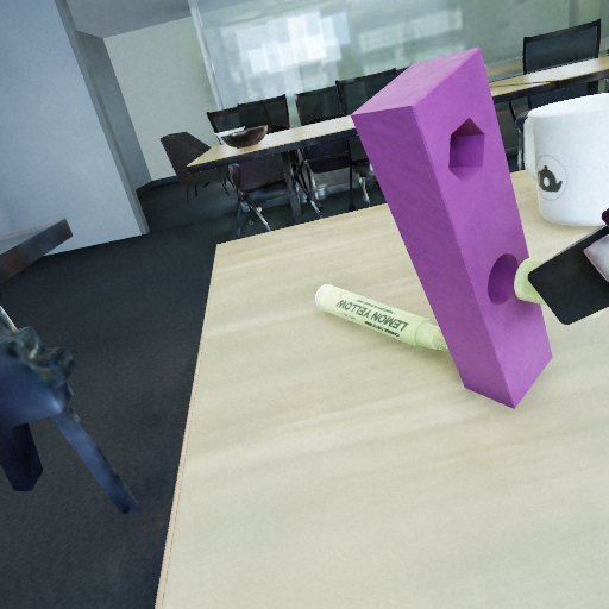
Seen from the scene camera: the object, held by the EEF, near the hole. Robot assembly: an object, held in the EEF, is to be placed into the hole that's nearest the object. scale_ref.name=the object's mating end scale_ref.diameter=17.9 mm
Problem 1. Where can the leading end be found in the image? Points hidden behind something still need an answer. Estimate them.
[526, 279]

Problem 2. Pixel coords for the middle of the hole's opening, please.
[503, 279]

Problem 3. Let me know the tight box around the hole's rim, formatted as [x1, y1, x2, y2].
[487, 253, 518, 304]

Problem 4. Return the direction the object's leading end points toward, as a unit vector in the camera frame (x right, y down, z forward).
[-0.55, -0.19, 0.81]

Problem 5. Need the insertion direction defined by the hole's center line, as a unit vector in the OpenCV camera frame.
[-0.58, -0.23, 0.79]

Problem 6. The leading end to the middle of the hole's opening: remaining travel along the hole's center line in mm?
1.2 mm

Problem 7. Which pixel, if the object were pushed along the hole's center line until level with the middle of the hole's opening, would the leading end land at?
[523, 278]

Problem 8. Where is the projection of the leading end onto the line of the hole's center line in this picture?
[506, 280]

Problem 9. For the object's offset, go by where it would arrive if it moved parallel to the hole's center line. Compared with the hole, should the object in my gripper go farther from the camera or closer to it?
It should go closer to the camera.

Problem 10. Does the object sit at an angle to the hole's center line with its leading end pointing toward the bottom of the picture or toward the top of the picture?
down

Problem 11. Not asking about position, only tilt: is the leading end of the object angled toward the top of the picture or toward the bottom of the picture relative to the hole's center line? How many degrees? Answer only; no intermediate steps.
down, 2°

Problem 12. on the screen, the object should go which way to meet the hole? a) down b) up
a

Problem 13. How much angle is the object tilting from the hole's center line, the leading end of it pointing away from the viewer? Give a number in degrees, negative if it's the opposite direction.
+2
